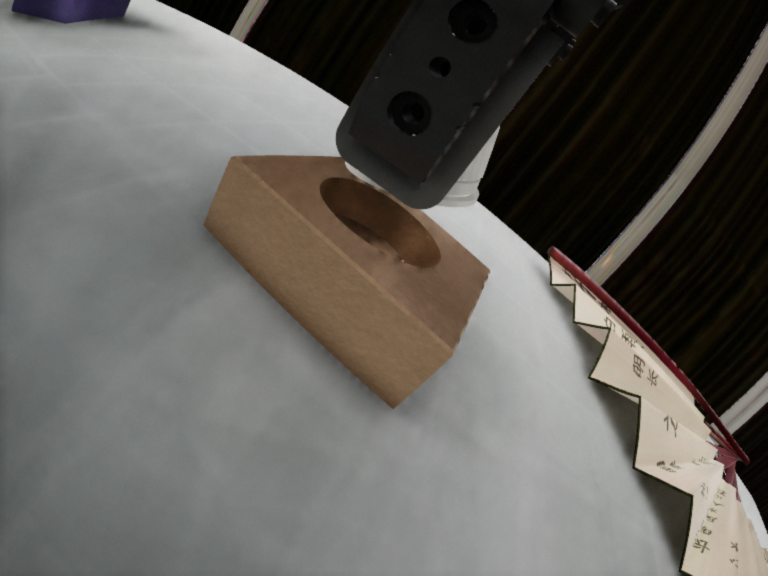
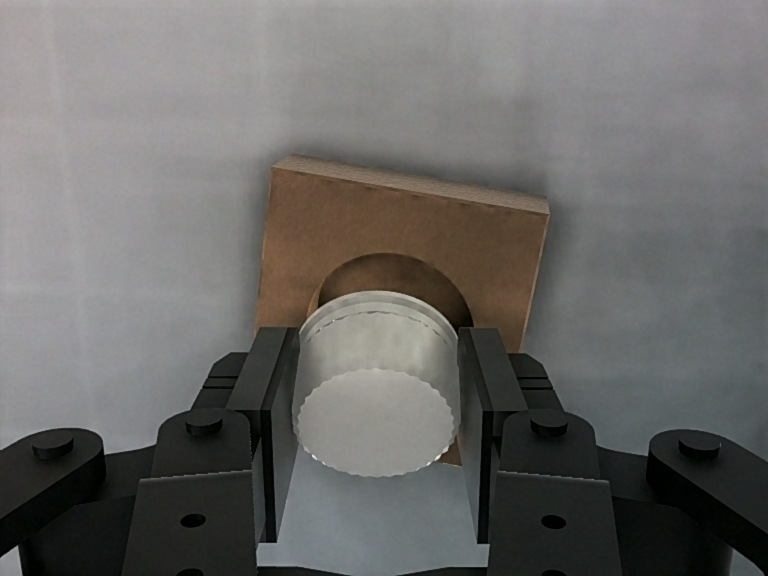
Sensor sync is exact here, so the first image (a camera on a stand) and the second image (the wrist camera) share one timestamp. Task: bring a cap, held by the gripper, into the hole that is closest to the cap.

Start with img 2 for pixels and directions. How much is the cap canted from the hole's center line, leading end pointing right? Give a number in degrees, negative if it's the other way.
-13
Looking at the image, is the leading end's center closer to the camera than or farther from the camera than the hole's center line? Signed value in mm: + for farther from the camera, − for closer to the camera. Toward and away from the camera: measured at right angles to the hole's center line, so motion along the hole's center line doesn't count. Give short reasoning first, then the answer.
Img 2: leading end at (378, 358), hole at (389, 334)
Img 1: leading end at (412, 176), hole at (383, 217)
Let g be the gap along the axis, d the offset away from img 2's camera, and s the offset to the right in img 2
s ≈ -0.4 mm
In img 2 it looks 4.9 mm out along the axis: 0.37 g + 0.93 d = 4.9
In img 1 it looks 11.6 mm out along the axis: 0.94 g + 0.14 d - 0.3 s = 11.6
Solving: g = 12.1 mm, d = 0.4 mm
Final answer: 0.4
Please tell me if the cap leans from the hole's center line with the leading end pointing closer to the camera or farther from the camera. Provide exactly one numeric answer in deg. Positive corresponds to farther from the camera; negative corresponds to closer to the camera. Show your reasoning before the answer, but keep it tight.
If it were straight, the cap would be seen about 24° from end-on
It's seen about 39° from end-on
Its back end leans 39 - 24 = 15° farther from the camera, so its leading end points closer to the camera
Final answer: -15
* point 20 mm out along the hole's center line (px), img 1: (432, 149)
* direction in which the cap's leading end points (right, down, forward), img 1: [-0.25, 0.79, 0.57]
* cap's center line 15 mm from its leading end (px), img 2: (377, 412)
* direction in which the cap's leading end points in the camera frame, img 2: [0.01, -0.57, 0.82]
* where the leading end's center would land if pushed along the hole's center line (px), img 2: (387, 335)
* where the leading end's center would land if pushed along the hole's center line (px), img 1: (382, 216)
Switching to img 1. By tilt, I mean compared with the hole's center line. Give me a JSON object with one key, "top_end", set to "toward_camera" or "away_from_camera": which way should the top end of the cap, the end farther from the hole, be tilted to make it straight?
{"top_end": "away_from_camera"}
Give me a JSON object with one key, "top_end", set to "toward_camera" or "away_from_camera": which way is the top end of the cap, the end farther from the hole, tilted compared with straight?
{"top_end": "toward_camera"}
